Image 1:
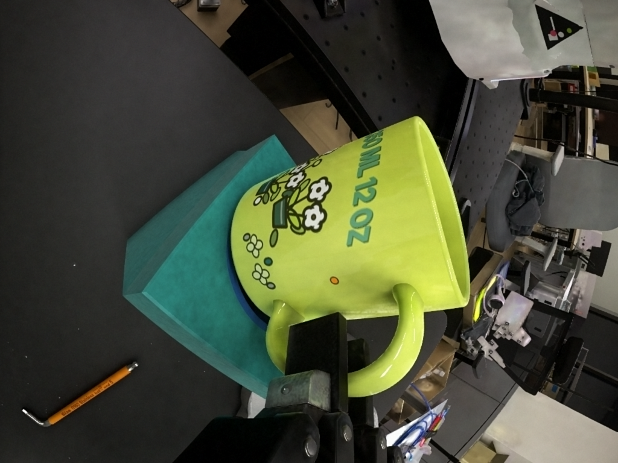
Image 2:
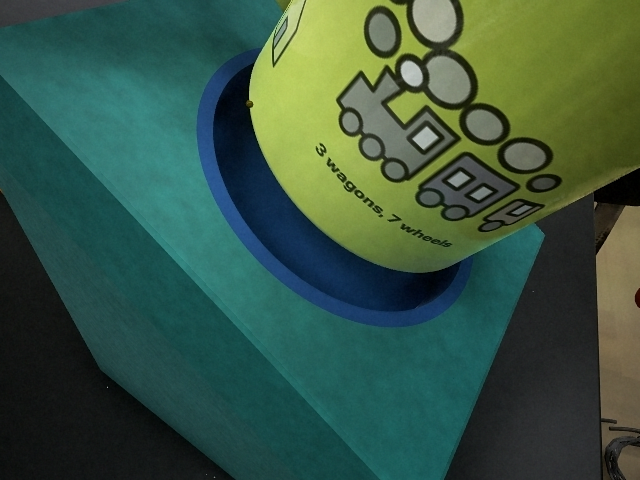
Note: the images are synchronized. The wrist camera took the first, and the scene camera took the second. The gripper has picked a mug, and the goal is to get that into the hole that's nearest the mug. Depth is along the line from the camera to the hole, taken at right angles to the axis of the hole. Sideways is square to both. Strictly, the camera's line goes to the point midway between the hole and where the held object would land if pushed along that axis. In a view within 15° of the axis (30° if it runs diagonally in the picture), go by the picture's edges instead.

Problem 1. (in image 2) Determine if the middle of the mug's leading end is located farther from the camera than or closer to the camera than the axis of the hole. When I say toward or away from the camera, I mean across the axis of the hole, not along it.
Farther

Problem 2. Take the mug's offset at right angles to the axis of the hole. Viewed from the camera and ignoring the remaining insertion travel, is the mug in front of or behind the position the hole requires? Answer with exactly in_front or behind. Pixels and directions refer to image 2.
behind

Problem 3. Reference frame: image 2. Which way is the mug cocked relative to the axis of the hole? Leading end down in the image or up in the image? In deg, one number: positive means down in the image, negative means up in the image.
-1

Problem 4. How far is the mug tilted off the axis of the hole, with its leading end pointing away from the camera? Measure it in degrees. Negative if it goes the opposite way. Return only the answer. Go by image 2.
1
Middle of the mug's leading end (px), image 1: (284, 250)
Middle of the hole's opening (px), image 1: (289, 260)
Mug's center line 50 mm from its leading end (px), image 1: (361, 231)
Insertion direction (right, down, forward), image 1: [-0.78, 0.22, 0.58]
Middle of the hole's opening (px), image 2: (354, 171)
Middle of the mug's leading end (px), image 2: (374, 145)
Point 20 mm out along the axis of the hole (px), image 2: (397, 129)
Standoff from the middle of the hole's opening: 4.7 mm
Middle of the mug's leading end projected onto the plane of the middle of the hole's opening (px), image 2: (365, 154)
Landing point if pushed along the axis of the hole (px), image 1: (279, 252)
